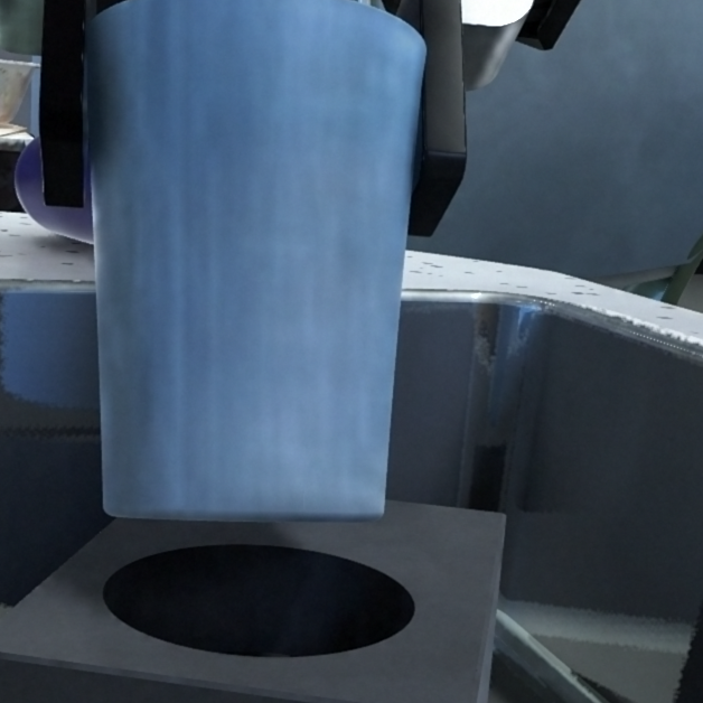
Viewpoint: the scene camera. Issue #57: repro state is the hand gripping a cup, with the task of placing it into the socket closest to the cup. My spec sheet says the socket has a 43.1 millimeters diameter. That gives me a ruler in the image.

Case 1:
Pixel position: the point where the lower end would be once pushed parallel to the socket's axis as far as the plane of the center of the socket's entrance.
[240, 586]

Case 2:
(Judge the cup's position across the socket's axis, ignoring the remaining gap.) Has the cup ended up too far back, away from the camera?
Yes

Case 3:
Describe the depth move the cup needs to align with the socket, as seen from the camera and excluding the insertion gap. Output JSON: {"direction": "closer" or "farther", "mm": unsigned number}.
{"direction": "closer", "mm": 2.7}

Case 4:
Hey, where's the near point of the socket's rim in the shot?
[257, 657]

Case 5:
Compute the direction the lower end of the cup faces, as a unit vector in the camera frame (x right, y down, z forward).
[-0.02, 1.00, -0.07]

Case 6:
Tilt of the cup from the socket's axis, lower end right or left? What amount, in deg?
Right, 2°

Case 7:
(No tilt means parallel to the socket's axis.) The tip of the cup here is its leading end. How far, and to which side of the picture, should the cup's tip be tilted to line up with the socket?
2° to the left

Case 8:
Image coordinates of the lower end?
[244, 518]

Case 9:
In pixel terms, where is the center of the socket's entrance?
[260, 594]

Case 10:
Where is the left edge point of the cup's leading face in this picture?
[103, 515]

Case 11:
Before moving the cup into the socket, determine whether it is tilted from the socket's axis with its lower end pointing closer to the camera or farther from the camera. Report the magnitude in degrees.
Closer, 16°

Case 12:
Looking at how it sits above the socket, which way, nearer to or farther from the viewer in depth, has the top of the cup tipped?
Away from the viewer

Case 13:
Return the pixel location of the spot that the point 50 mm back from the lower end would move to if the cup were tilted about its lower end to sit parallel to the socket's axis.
[265, 153]
